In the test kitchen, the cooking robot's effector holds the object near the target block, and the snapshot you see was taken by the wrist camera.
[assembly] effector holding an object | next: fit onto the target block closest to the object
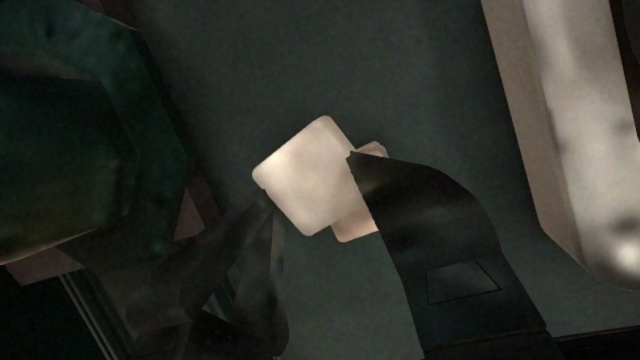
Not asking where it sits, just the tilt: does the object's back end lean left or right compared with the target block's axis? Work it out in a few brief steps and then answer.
Leading end at (320, 170)
20 mm back along its center line: (313, 183)
If it were straight, that would be at (307, 180)
The difference has a component of 5.7 px right
At about 2.25 px/mm, that's 5.7 / 2.25 = 2.5 mm
Its back end leans asin(2.5 / 20) = 7° that way, so its leading end points left
Final answer: right
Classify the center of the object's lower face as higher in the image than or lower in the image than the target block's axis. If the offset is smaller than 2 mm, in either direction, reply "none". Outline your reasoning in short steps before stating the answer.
Leading end at (320, 170), target block at (357, 200)
Gap along the axis ≈ 7.2 mm
Pushed straight on, it lands at (324, 167)
Its miss has a component of 30.0 px toward the top of the picture
Scale that way ≈ 1.86 px/mm
Offset = 30.0 / 1.86 = 16.1 mm
Final answer: higher
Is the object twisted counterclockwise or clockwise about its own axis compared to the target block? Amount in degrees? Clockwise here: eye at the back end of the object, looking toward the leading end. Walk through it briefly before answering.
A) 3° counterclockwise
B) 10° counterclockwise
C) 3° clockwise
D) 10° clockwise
Across its leading end, its midline runs from (294, 137) to (345, 201)
Matched to the target block, that would run from (300, 133) to (339, 205)
So it's rolled about 10° counterclockwise
Final answer: B
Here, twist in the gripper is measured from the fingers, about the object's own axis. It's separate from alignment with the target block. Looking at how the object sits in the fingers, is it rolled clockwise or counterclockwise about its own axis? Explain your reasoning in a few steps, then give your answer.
Across its leading end, its midline runs from (294, 137) to (345, 201)
Square in the fingers, that would run from (303, 131) to (336, 206)
So it's rolled about 16° counterclockwise
Final answer: counterclockwise
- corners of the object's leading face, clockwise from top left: (265, 161), (326, 110), (379, 179), (315, 222)
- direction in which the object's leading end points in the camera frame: [0.16, -0.31, 0.94]
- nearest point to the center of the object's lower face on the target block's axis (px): (355, 204)
